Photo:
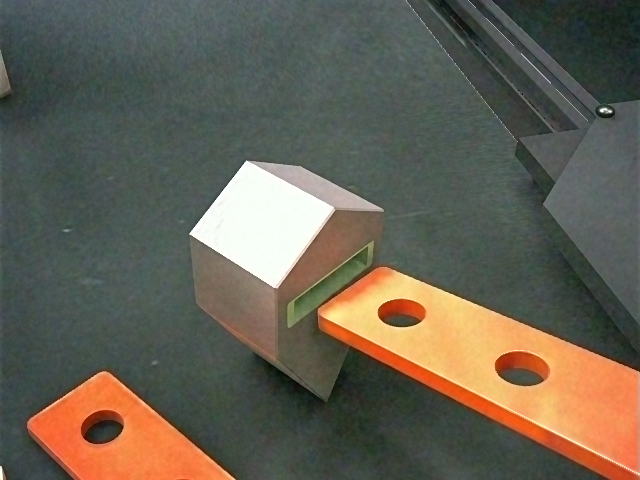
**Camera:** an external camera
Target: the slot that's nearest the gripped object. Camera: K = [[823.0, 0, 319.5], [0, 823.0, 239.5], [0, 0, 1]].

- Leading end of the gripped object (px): (348, 295)
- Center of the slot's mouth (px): (332, 283)
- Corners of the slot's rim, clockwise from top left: (294, 301), (368, 245), (366, 266), (294, 322)
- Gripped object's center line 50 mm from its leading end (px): (505, 368)
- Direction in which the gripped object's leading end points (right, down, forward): [-0.74, -0.31, 0.60]
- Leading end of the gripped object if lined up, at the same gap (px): (346, 291)
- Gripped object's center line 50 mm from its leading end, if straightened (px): (503, 388)
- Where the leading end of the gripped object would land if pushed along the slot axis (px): (333, 286)
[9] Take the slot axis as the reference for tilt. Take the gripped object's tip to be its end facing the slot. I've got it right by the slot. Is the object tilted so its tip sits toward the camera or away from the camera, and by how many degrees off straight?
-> Tip away from the camera, 7°
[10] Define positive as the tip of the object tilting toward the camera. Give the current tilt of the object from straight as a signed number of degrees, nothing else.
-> -7
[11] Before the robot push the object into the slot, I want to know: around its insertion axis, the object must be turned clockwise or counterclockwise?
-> Counterclockwise
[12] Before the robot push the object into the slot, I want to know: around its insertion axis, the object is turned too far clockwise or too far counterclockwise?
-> Too far clockwise
